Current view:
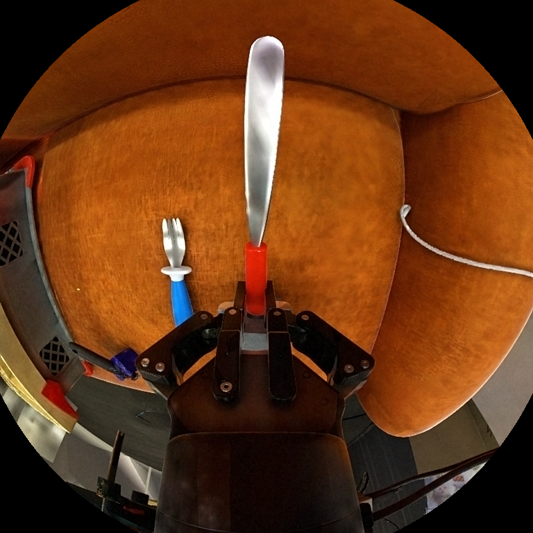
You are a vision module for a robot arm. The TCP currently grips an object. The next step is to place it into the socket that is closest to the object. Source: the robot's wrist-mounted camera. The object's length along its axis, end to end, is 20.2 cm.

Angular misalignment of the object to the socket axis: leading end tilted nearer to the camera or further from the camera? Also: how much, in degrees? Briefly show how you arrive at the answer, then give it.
If it were straight, the object would be seen about 52° from end-on
It's seen about 33° from end-on
Its back end leans 52 - 33 = 19° nearer to the camera, so its leading end points further from the camera
=> Further, 19°
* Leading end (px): (256, 313)
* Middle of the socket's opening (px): (256, 315)
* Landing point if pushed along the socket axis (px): (256, 315)
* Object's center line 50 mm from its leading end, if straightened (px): (255, 264)
